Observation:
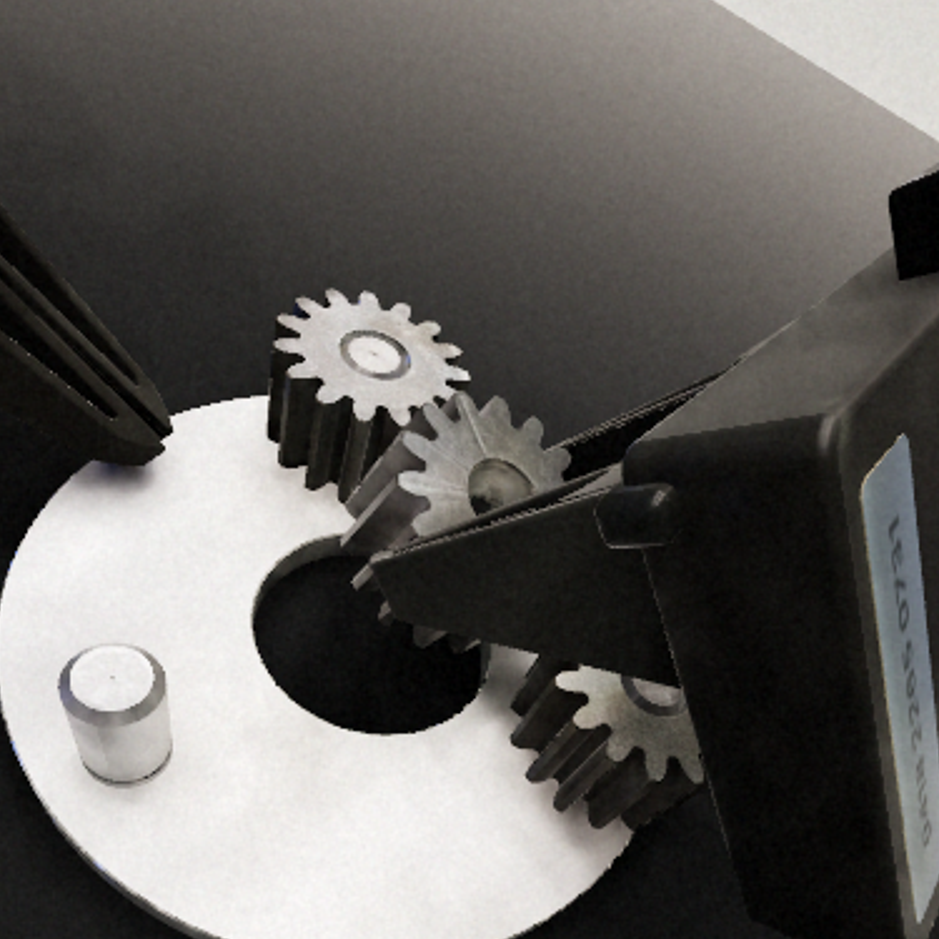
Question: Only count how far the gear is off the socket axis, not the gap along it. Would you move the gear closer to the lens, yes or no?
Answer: Yes
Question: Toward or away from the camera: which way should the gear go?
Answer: Toward the camera
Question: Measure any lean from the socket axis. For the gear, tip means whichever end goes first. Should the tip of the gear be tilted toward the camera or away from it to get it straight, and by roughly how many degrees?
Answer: Toward the camera, 8.8°
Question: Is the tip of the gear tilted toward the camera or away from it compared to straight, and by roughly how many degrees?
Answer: Away from the camera, 8.8°
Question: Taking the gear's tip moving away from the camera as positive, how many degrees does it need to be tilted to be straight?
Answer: -8.8°
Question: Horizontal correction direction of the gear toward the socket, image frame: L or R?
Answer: L
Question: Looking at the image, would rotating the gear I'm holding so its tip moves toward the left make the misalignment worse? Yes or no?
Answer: Yes
